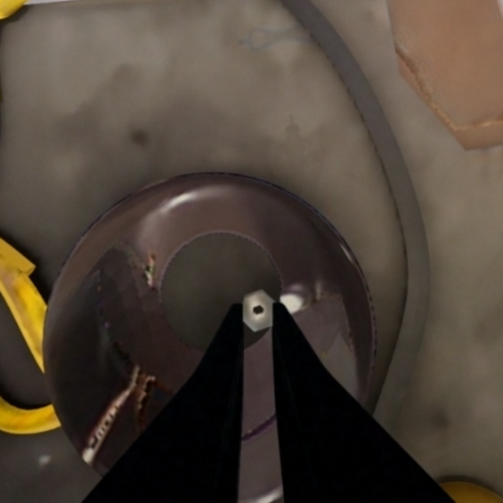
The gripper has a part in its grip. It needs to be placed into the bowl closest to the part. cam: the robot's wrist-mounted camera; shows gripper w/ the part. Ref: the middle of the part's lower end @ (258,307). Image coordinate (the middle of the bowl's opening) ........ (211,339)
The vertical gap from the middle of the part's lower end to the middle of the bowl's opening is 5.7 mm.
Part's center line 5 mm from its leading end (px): (258,312)
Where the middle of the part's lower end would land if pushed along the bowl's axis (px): (257,300)
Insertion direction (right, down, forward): [-0.03, 0.06, 1.00]
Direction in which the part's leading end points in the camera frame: [-0.02, 0.12, 0.99]
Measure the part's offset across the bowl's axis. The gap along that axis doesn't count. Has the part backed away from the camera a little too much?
No
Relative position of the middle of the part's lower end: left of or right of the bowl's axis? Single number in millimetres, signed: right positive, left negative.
13.4
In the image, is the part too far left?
No
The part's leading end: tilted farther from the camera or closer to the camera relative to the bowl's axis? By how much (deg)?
3.7° farther
